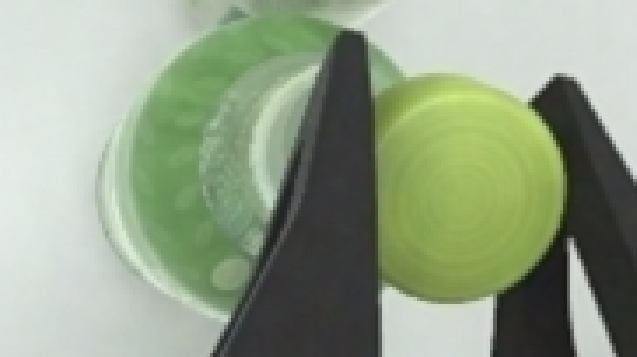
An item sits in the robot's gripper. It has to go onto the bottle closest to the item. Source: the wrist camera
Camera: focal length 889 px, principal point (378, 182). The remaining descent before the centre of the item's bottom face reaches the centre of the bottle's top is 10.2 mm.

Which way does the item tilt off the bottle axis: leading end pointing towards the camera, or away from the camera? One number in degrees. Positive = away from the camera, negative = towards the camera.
10
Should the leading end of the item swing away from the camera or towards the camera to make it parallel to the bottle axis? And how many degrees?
10° towards
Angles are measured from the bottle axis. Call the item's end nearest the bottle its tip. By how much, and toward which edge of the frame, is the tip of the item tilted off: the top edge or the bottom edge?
13° toward the top edge
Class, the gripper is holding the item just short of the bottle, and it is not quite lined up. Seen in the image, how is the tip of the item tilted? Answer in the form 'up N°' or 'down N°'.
up 13°
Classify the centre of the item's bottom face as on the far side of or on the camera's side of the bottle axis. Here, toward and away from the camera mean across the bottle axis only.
far side
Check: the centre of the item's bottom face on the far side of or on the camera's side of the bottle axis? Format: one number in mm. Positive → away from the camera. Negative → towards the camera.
5.8
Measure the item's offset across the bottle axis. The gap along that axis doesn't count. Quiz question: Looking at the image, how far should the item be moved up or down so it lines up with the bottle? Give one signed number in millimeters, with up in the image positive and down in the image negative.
+6.0 mm
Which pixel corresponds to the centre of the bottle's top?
(366, 150)
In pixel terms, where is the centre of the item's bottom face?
(436, 180)
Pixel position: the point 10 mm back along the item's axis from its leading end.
(458, 196)
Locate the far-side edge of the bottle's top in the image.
(444, 137)
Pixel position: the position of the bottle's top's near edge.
(282, 164)
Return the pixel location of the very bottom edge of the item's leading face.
(448, 281)
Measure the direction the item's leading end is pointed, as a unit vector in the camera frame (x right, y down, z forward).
[-0.21, -0.21, 0.95]
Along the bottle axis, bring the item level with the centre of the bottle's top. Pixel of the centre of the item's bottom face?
(408, 183)
